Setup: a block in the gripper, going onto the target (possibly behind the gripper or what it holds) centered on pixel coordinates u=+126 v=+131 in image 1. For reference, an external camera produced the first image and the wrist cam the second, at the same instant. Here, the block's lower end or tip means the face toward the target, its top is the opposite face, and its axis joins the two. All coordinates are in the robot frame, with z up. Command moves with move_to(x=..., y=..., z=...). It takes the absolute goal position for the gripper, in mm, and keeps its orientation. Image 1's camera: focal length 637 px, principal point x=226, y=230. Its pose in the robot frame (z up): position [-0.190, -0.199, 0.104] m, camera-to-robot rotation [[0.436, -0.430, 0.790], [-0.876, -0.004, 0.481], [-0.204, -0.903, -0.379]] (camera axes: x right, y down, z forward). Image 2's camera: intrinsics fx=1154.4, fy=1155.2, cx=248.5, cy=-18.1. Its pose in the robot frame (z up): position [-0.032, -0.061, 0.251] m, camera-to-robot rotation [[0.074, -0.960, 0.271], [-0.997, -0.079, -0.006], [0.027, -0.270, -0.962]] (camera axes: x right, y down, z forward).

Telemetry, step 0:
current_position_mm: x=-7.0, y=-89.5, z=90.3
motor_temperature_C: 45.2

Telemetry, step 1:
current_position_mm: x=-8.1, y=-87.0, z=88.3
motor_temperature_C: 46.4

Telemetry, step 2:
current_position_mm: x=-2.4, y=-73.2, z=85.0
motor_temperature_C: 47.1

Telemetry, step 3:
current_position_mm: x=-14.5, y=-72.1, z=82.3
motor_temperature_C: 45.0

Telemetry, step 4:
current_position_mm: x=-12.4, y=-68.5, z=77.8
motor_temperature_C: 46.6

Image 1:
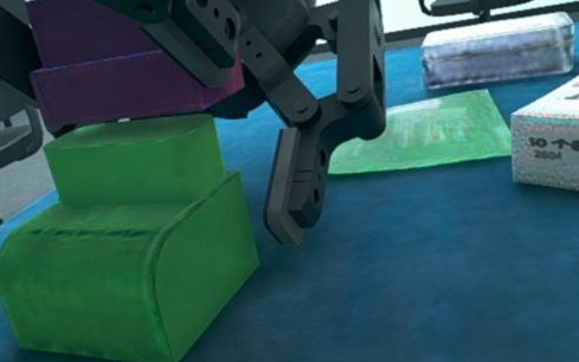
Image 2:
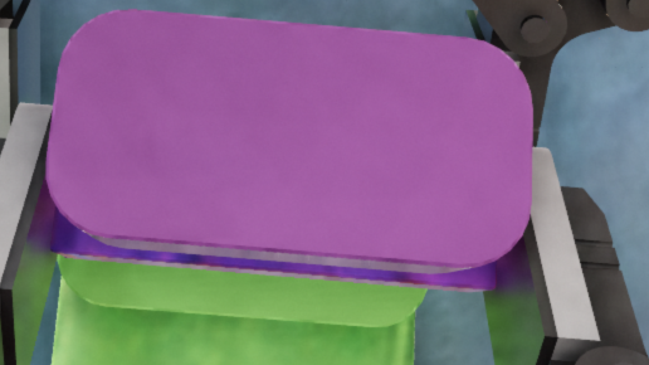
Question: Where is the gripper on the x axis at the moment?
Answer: -12.4 mm
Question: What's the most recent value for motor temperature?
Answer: 46.6 C
